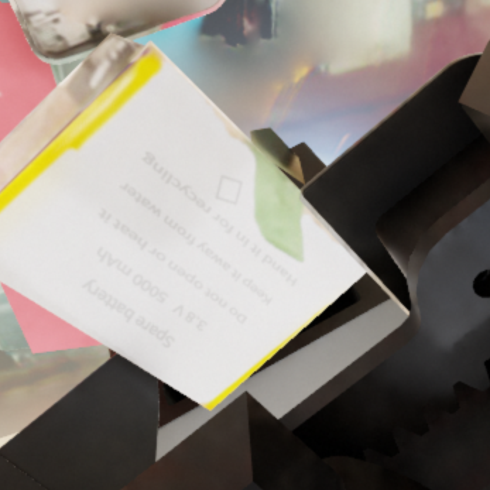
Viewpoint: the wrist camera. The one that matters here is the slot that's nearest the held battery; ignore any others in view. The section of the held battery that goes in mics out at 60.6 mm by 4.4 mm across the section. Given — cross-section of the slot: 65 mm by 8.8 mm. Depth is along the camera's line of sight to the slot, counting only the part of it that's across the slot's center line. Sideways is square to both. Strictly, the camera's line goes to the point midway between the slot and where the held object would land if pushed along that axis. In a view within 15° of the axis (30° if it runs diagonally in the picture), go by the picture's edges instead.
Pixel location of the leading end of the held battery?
(289, 337)
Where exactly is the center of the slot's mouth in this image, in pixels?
(261, 342)
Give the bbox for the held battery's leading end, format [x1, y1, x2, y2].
[209, 262, 373, 410]
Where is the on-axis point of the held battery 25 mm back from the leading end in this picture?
(229, 290)
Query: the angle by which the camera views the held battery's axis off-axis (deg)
48.6
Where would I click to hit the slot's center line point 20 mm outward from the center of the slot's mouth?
(238, 301)
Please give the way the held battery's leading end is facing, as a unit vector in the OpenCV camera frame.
[0.63, 0.59, 0.50]
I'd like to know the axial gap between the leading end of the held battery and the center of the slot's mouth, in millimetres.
10.9
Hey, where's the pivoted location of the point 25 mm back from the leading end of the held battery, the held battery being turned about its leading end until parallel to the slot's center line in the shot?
(259, 279)
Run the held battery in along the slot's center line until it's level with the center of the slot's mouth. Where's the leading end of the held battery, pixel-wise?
(300, 359)
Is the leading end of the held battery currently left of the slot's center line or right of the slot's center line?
right
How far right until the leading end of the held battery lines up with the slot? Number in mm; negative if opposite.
-7.5
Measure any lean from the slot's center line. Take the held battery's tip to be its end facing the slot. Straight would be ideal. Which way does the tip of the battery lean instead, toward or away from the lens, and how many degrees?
Toward the lens, 7.9°
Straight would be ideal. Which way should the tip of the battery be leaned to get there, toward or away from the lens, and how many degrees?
Away from the lens, 7.9°
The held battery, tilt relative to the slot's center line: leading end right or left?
right
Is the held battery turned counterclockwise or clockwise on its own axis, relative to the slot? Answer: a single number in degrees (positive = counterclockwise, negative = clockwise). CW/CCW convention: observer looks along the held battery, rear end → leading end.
-1.5
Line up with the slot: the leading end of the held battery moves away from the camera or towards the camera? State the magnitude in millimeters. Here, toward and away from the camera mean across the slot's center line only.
12.2 mm away
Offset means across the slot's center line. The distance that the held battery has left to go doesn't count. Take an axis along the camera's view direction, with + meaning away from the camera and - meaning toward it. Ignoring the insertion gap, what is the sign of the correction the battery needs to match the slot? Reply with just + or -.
+
